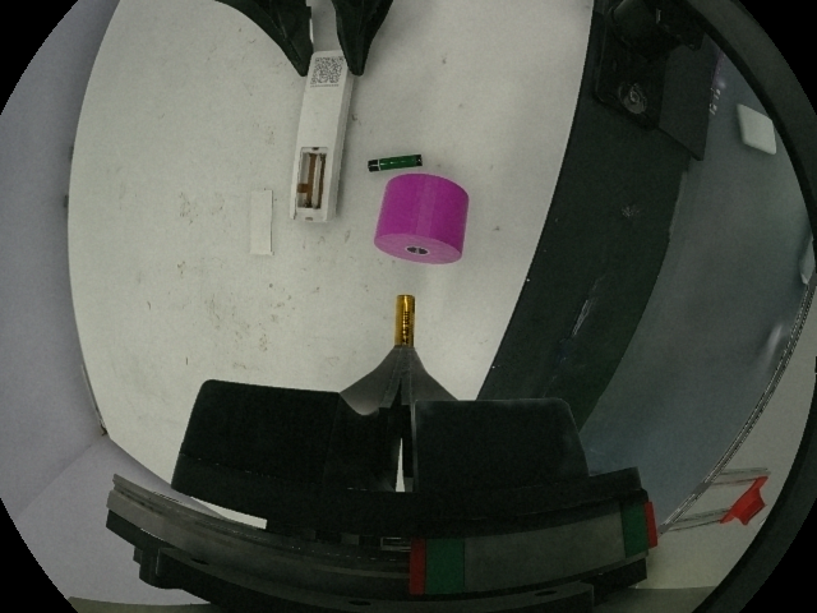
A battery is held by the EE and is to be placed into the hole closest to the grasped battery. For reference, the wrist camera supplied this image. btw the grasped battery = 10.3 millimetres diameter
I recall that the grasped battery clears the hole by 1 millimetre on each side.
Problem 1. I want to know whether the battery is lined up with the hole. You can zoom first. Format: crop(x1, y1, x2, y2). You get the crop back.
crop(350, 220, 510, 380)
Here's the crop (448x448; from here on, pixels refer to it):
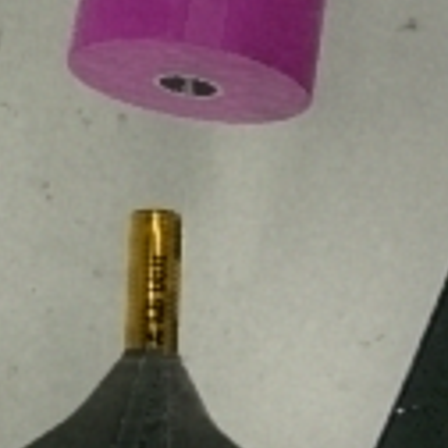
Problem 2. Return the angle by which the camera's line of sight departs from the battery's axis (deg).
79
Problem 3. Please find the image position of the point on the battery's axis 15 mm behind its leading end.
[153, 291]
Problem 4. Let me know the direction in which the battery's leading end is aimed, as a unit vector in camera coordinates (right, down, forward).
[0.03, -0.99, 0.17]
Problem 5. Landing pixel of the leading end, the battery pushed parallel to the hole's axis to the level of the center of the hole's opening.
[181, 71]
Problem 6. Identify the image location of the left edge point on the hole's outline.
[158, 81]
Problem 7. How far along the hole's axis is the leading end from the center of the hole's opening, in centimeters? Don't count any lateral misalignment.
2.89 cm
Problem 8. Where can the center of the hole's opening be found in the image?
[188, 86]
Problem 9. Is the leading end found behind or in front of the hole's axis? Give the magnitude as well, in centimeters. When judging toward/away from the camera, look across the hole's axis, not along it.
Can't tell exactly from this view: somewhere between 1.30 cm in front and 0.20 cm in front. I'd look again from closer, or from another side.
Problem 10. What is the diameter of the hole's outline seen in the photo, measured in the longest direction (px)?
59
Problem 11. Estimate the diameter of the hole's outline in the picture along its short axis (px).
17
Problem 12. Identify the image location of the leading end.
[155, 213]
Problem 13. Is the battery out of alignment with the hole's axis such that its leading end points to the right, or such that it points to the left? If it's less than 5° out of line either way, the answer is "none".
left
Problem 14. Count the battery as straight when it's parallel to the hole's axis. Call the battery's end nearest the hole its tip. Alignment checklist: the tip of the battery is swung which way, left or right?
left
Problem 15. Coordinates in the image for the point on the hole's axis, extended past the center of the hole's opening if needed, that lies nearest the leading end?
[164, 221]
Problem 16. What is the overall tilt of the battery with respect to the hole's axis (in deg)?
8
